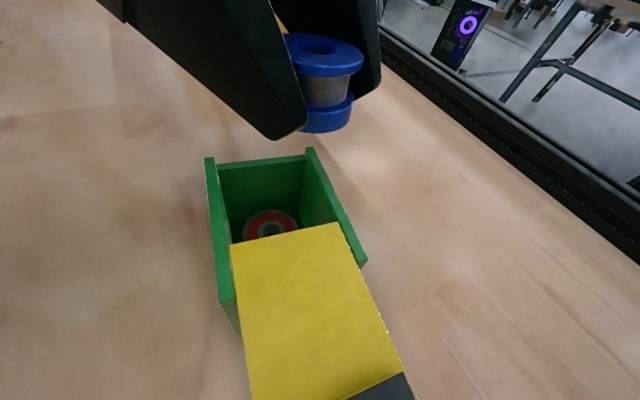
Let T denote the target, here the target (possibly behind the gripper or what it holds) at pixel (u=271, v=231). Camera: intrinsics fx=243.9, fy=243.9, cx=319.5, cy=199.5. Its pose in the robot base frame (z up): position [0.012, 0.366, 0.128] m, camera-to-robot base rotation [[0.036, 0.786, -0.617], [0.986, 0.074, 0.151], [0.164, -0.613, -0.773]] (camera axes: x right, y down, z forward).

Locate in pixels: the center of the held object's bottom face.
[309, 111]
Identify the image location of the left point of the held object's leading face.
[268, 107]
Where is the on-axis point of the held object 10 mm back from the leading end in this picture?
[313, 68]
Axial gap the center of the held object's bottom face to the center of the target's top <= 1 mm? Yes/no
No
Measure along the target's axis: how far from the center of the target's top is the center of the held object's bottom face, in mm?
39.1 mm
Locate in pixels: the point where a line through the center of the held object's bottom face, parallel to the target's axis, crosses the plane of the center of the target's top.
[295, 206]
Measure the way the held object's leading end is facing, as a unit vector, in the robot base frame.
[0.08, 0.04, -1.00]
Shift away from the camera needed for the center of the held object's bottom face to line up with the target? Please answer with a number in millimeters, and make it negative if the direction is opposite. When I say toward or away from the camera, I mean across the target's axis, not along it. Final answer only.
-11.7
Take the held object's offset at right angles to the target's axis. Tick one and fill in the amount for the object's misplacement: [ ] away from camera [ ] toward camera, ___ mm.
Away from camera, 11.7 mm
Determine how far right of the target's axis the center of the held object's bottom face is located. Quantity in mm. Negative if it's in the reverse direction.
+7.5
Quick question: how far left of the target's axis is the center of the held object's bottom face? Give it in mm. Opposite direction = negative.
-7.5
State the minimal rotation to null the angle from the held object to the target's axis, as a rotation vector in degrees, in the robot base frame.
[-2, 4, 0]
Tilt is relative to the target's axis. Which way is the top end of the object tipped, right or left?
It's tipped left.
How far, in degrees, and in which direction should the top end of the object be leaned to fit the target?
2° to the right
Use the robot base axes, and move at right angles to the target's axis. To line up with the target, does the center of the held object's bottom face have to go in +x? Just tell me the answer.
Yes
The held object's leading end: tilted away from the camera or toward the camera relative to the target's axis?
Toward
